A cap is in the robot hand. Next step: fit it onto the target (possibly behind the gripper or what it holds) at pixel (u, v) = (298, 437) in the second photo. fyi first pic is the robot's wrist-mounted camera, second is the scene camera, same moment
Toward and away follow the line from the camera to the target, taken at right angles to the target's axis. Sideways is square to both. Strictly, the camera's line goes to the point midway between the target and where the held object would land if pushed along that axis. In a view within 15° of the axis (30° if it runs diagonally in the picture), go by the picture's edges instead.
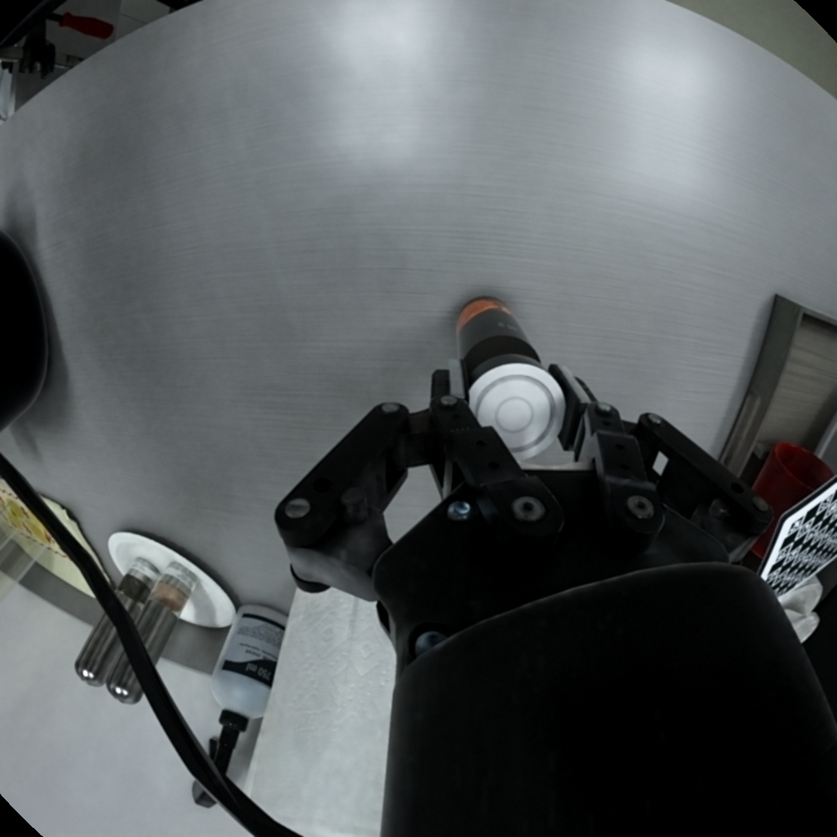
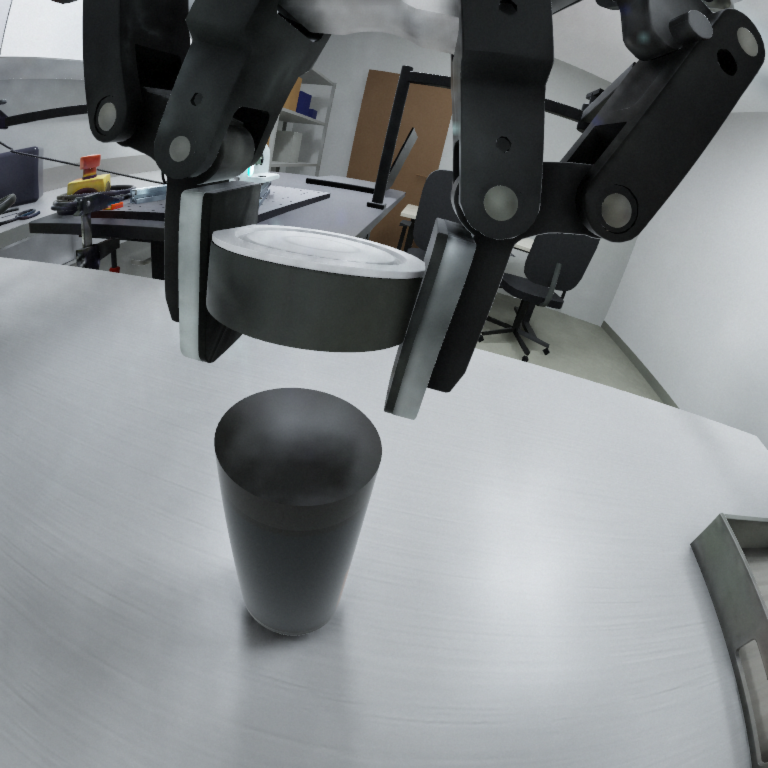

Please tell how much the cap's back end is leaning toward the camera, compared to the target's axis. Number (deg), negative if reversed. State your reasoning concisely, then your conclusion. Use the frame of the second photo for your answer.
Leading end at (310, 307)
10 mm back along its center line: (318, 257)
If it were straight, that would be at (317, 258)
The difference has a component of 1.3 px away from the camera
At about 1.44 px/mm, that's 1.3 / 1.44 = 0.9 mm
Its back end leans asin(0.9 / 10) = 5° that way, so its leading end points toward the camera
So: -5
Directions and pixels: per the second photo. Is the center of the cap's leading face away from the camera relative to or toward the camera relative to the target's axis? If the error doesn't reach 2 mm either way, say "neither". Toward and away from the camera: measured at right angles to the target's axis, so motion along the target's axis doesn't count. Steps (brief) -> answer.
The second photo: leading end at (310, 307), target at (298, 437)
The first photo: leading end at (509, 402), target at (501, 375)
Let g be the gap along the axis, d the offset away from the second photo's camera, and s the offset to the right in the second photo
s ≈ -0.4 mm
In the second photo it looks 25.2 mm out along the axis: 0.73 g + 0.68 d = 25.2
In the first photo it looks 11.5 mm out along the axis: 0.43 g - 0.9 d + 0.11 s = 11.5
Solving: g = 32.2 mm, d = 2.5 mm
So: away
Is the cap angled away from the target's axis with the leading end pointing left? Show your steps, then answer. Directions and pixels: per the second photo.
Leading end at (310, 307)
10 mm back along its center line: (318, 257)
If it were straight, that would be at (317, 258)
The difference has a component of 1.8 px right
At about 5.34 px/mm, that's 1.8 / 5.34 = 0.3 mm
Its back end leans asin(0.3 / 10) = 2° that way, so its leading end points left
So: yes
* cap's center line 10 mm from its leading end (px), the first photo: (513, 412)
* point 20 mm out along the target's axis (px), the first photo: (507, 394)
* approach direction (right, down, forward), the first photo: [0.07, -0.51, 0.86]
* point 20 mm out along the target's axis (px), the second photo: (305, 366)
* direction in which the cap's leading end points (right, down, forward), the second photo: [-0.22, 0.86, 0.46]
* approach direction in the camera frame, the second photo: [-0.20, 0.82, 0.54]
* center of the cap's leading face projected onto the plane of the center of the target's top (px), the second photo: (297, 430)
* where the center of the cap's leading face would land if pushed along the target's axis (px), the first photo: (500, 370)
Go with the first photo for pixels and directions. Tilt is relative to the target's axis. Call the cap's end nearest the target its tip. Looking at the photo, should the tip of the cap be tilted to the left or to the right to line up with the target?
To the right.
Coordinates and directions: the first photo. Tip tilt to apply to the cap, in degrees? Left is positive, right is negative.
-3°
